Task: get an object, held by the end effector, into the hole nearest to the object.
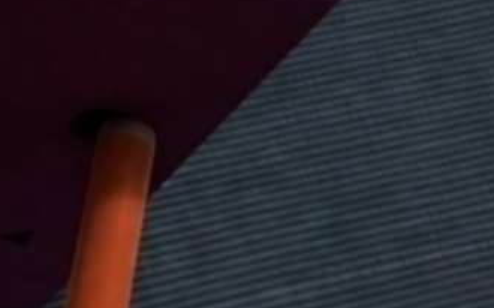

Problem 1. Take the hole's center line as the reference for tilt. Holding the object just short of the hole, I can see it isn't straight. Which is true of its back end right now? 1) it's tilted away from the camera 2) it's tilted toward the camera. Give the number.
2
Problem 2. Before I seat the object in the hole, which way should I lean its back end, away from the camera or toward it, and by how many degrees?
Away from the camera, by 2 degrees.
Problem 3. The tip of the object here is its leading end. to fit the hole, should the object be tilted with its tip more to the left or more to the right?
left
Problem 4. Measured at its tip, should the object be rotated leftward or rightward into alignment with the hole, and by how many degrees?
Leftward, 15°
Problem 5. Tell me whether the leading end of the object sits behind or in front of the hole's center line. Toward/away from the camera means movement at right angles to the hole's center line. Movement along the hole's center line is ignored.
In front
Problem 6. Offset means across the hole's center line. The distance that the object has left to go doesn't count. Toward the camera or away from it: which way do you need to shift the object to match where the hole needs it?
Away
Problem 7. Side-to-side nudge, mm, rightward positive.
-4 mm
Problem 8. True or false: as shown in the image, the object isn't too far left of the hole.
True
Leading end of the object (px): (127, 133)
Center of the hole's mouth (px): (100, 124)
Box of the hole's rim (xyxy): [68, 107, 132, 141]
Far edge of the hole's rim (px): (102, 140)
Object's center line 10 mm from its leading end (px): (116, 194)
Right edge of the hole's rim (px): (132, 120)
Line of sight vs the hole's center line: 60°
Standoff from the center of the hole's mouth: 3 mm
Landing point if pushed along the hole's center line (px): (125, 117)
